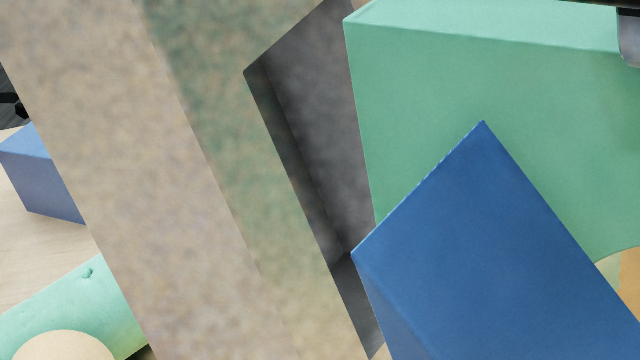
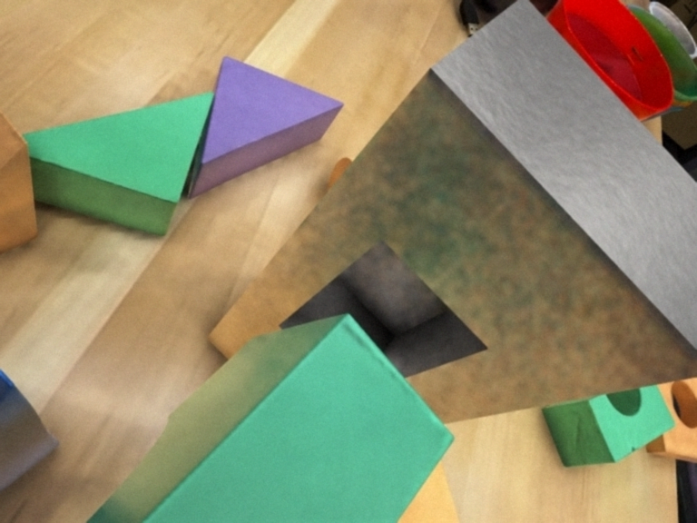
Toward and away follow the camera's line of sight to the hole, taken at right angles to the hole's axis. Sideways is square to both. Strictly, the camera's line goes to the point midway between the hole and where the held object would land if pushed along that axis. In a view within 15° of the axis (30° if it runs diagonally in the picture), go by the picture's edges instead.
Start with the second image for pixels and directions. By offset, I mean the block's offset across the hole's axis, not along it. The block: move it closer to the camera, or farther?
Farther

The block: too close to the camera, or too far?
Too close

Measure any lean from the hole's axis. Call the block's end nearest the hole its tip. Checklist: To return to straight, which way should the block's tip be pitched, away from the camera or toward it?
The tip should be pitched 8° away from the camera.

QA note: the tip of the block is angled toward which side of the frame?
Right

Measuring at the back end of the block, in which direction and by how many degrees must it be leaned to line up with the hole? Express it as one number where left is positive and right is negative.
-4°

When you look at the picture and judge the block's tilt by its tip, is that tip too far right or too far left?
The tip is too far right.
